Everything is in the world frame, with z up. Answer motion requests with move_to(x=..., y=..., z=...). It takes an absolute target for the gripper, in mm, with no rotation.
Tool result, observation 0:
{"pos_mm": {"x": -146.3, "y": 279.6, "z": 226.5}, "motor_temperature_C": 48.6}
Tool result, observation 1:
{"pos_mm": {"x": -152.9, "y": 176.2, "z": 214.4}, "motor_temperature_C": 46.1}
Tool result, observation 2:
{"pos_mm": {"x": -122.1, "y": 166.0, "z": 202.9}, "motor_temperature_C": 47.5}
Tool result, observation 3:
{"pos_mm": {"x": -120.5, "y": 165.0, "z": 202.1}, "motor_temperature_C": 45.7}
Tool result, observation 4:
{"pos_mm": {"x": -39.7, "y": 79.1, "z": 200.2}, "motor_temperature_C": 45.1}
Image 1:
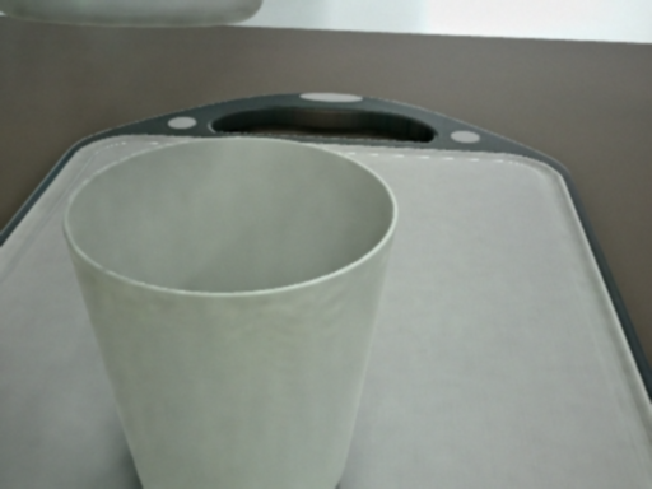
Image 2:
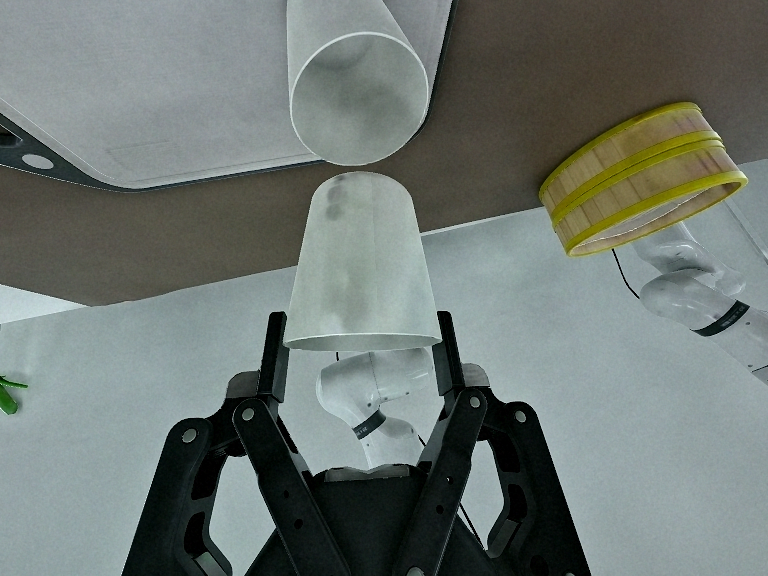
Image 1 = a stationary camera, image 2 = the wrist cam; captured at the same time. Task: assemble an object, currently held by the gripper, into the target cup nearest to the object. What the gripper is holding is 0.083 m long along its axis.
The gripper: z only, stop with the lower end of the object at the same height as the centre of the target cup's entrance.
move_to(x=-39.7, y=79.1, z=160.5)
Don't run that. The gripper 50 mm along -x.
move_to(x=-89.7, y=79.1, z=200.2)
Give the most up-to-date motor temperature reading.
45.1 C
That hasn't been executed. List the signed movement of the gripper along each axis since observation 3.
{"x": 80.8, "y": -85.9, "z": -1.9}
